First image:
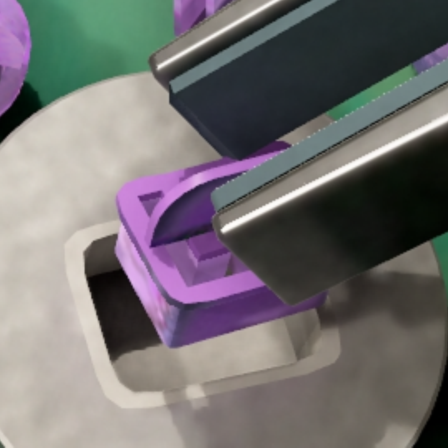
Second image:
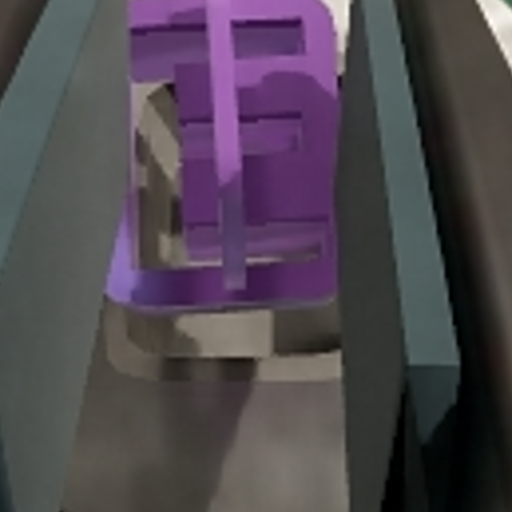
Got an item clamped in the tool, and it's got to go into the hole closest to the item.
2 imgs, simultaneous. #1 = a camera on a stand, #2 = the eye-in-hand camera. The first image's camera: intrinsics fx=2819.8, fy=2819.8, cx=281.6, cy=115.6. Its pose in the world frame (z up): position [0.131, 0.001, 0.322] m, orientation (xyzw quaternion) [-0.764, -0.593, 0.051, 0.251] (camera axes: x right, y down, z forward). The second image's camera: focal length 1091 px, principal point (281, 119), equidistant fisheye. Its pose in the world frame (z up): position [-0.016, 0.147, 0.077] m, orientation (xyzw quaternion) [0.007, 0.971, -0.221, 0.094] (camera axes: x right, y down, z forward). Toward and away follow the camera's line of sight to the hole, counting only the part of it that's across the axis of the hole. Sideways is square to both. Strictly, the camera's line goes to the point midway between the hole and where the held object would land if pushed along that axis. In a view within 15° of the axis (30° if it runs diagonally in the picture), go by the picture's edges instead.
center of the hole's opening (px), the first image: (202, 296)
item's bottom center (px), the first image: (219, 273)
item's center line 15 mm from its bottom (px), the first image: (240, 202)
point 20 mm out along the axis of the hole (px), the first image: (232, 235)
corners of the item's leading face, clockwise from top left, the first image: (109, 242), (268, 200), (329, 303), (167, 350)
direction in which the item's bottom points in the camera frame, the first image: [-0.19, 0.64, 0.74]
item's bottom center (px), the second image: (224, 184)
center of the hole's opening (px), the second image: (246, 208)
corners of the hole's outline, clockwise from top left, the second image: (142, 81), (365, 67), (366, 354), (119, 356)
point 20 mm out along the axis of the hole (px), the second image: (193, 121)
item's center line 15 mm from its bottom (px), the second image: (223, 121)
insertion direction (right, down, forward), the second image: [0.19, 0.43, 0.88]
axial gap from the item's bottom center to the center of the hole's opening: 8.0 mm
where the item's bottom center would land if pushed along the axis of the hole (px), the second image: (243, 215)
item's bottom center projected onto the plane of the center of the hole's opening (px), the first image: (207, 296)
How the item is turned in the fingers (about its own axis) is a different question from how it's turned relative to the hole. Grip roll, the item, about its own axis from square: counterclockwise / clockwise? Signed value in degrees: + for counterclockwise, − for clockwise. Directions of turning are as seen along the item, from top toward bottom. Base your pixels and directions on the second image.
+7
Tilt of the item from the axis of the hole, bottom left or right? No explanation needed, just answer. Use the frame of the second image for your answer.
left
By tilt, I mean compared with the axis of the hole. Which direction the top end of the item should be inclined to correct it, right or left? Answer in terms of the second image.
It should be inclined to the left.
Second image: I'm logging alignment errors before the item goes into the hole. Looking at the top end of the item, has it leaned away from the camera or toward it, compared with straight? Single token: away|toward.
toward
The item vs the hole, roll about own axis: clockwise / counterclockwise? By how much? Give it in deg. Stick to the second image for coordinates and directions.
6° counterclockwise
